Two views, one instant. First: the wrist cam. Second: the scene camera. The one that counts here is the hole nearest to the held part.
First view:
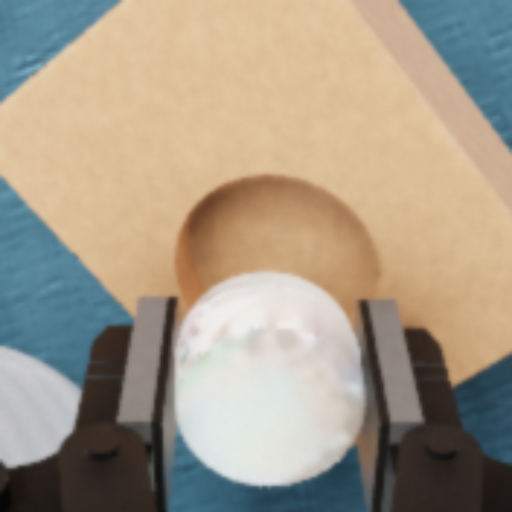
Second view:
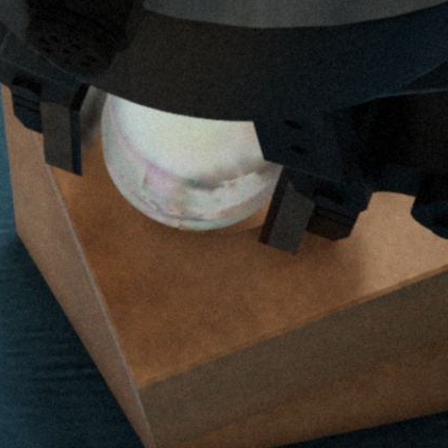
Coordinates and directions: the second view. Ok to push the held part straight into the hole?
No. Tilt the held part's back end 11° to the left and 3° away from the viewer, pivoting on its leading end. Move the held part 4.0 mm to the right and 8.0 mm away from the viewer. Then slide it straight in.
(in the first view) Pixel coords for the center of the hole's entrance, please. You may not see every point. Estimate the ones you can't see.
[276, 272]
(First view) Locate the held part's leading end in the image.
[266, 352]
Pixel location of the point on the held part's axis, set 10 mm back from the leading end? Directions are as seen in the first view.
[268, 380]
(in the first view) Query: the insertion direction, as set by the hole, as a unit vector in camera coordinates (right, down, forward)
[0.11, -0.46, 0.88]
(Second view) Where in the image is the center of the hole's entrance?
[215, 133]
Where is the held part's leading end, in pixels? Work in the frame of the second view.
[194, 144]
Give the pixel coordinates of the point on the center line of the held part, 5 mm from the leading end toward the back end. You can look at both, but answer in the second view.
[197, 131]
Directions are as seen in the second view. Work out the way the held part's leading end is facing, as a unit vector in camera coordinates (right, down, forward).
[-0.04, 0.39, 0.92]
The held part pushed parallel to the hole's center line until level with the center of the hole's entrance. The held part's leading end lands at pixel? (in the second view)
[201, 178]
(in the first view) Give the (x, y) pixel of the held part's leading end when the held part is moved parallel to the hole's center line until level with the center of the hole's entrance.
[278, 314]
